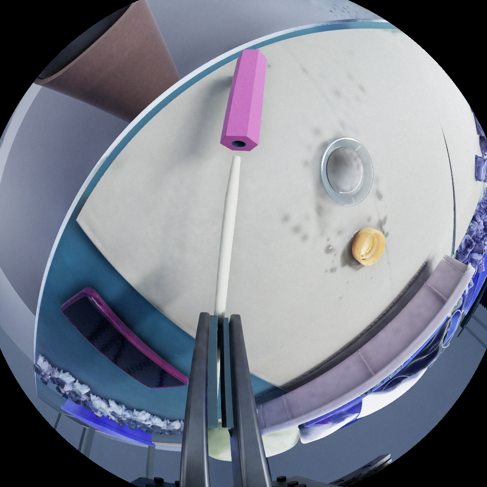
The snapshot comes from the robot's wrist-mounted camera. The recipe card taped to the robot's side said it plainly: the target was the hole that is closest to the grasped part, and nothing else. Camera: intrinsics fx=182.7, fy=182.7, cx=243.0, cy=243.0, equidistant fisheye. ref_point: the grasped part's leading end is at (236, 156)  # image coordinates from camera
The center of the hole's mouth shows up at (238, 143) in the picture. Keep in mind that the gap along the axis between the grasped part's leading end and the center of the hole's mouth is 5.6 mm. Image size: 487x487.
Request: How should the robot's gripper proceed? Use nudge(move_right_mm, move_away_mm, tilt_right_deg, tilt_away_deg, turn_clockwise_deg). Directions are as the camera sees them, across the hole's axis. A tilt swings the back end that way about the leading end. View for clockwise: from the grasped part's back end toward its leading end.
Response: nudge(0.2, -0.4, 0, -2, 0)
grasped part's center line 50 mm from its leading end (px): (222, 279)
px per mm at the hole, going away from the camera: 1.1
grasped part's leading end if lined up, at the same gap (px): (237, 155)
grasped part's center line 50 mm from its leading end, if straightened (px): (223, 280)
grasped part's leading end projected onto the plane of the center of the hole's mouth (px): (238, 144)
